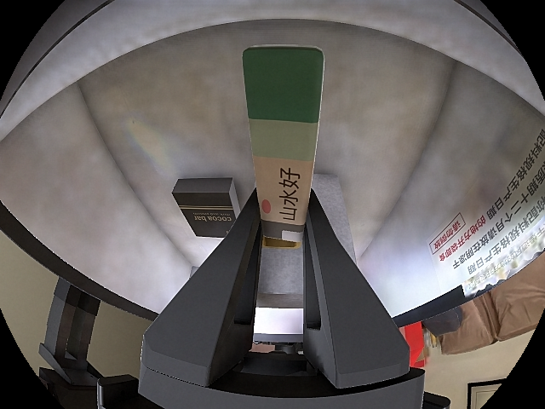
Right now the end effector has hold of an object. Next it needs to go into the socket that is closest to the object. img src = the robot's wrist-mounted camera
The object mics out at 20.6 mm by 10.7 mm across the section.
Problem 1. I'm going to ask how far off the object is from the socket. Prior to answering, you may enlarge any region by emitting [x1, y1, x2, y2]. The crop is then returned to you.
[180, 70, 430, 320]
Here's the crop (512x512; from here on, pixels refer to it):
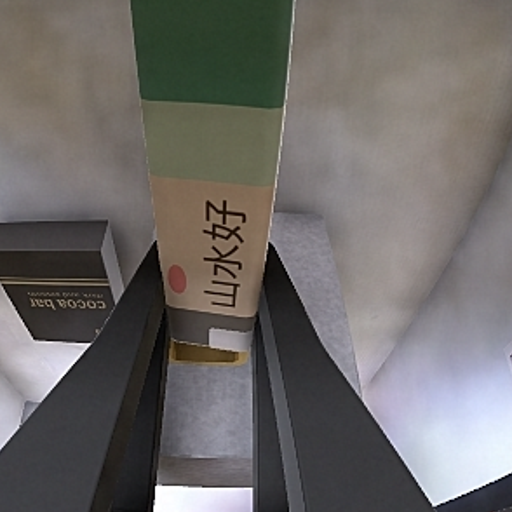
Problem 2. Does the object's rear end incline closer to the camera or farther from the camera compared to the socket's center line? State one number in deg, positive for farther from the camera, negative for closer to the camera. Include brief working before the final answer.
Leading end at (212, 334)
50 mm back along its center line: (214, 164)
If it were straight, that would be at (215, 165)
The difference has a component of 1.1 px farther from the camera
At about 3.51 px/mm, that's 1.1 / 3.51 = 0.3 mm
Its rear end leans asin(0.3 / 50) = 0° that way
Answer: 0
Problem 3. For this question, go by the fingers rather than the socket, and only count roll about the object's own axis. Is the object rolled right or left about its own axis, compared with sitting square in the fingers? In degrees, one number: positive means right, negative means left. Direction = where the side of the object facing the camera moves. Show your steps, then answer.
Across its leading end, its midline runs from (174, 328) to (250, 339)
Square in the fingers, that would run from (173, 332) to (251, 335)
So it's rolled about 8° left
Answer: -8
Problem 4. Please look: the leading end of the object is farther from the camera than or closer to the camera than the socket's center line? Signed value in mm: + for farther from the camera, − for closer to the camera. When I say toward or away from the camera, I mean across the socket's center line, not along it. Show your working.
Leading end at (212, 334), socket at (205, 345)
Gap along the axis ≈ 17.0 mm
Pushed straight in, it lands at (211, 365)
Its miss has a component of 20.2 px closer to the camera
Scale that way ≈ 3.01 px/mm
Offset = 20.2 / 3.01 = 6.7 mm
Answer: -6.7
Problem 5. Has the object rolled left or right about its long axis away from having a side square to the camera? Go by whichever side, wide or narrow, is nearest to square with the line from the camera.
left
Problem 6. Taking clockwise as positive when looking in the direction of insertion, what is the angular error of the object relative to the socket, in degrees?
9°
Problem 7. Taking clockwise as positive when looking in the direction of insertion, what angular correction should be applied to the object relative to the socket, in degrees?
-9°
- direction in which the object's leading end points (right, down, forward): [0.03, 0.65, 0.76]
